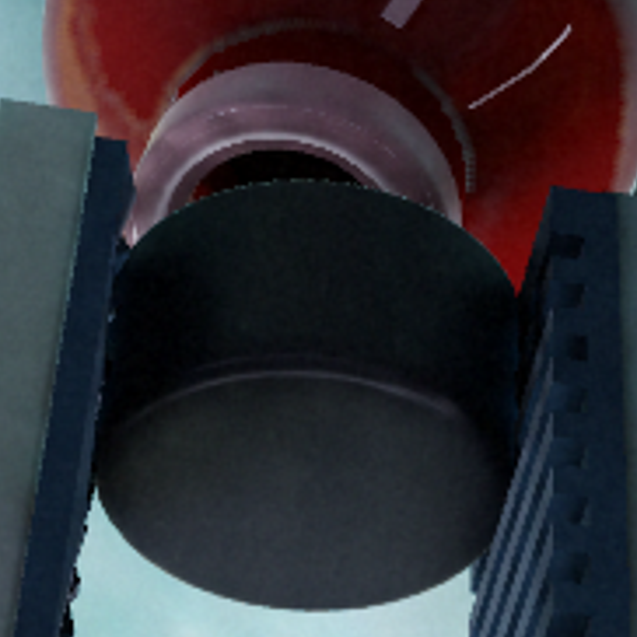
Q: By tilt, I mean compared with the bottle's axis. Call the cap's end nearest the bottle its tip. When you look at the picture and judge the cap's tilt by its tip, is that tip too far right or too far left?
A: The tip is too far left.
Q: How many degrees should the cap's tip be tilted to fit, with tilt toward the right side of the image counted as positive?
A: 10°
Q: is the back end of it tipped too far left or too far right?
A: right
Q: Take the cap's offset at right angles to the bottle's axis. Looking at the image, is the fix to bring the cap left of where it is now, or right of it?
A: The fix is to bring it left.
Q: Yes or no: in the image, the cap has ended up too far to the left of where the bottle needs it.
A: No
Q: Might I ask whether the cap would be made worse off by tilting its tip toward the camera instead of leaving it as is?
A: Yes
